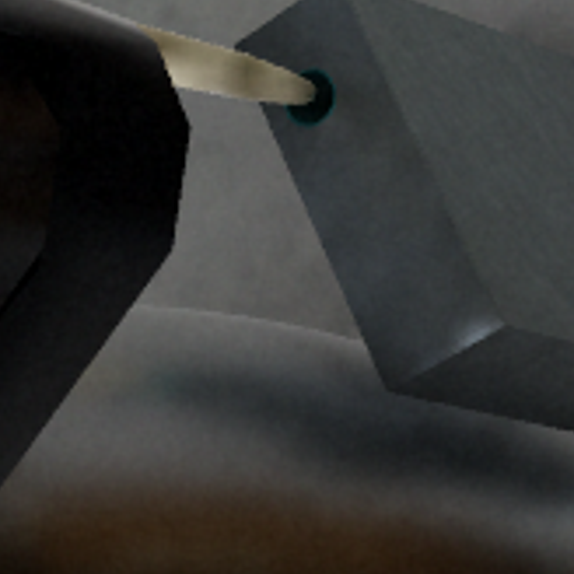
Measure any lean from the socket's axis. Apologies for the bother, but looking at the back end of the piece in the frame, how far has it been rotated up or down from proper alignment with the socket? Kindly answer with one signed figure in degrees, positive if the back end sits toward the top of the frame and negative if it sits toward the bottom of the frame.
-2°
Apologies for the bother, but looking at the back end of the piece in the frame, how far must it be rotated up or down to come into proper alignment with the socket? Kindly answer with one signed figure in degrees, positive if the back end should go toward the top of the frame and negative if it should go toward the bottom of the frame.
+2°
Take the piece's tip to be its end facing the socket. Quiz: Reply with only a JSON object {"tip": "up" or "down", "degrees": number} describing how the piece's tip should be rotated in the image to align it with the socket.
{"tip": "down", "degrees": 2}
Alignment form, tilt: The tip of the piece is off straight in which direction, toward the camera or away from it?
The tip is off straight by 8° away from the camera.
